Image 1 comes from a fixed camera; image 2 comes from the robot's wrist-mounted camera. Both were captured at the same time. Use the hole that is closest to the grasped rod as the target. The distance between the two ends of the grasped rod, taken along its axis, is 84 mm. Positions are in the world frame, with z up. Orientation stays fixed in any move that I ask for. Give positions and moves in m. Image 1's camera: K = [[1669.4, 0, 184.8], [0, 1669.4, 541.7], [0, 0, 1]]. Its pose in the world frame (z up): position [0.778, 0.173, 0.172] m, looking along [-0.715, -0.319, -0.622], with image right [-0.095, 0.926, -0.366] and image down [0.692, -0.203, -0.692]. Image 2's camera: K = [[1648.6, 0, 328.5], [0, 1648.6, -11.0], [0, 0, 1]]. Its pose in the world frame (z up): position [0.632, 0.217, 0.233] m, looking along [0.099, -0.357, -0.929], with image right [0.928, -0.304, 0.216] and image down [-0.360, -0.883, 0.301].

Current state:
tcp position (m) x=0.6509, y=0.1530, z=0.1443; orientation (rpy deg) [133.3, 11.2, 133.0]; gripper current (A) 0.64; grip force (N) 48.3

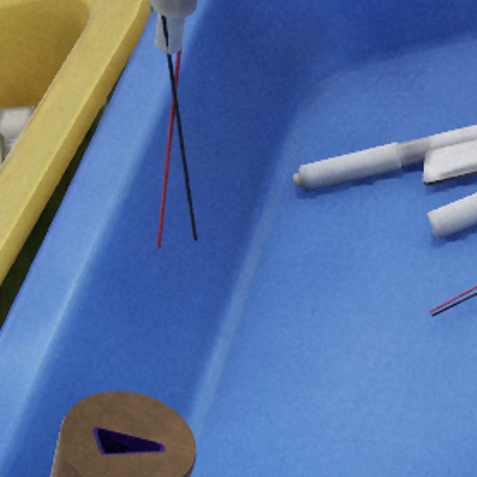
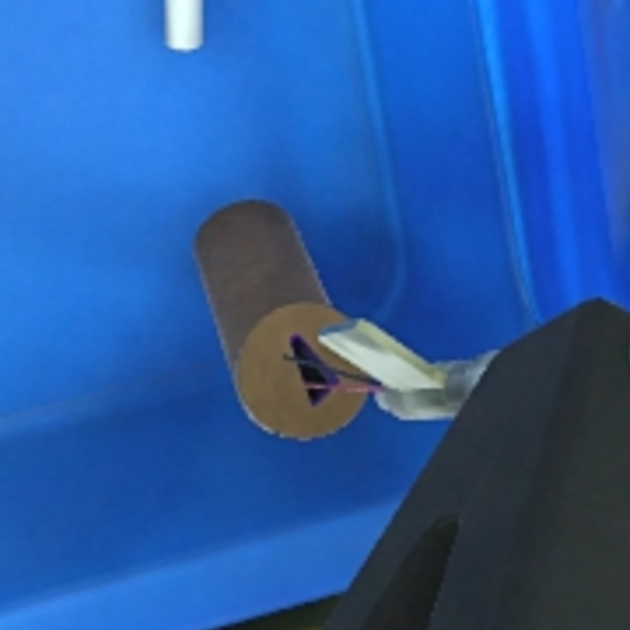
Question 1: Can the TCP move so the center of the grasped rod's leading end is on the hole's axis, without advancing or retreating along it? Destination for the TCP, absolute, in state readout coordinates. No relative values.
x=0.6538, y=0.1528, z=0.1442

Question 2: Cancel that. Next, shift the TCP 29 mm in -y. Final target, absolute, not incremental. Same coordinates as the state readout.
x=0.6509, y=0.1240, z=0.1443
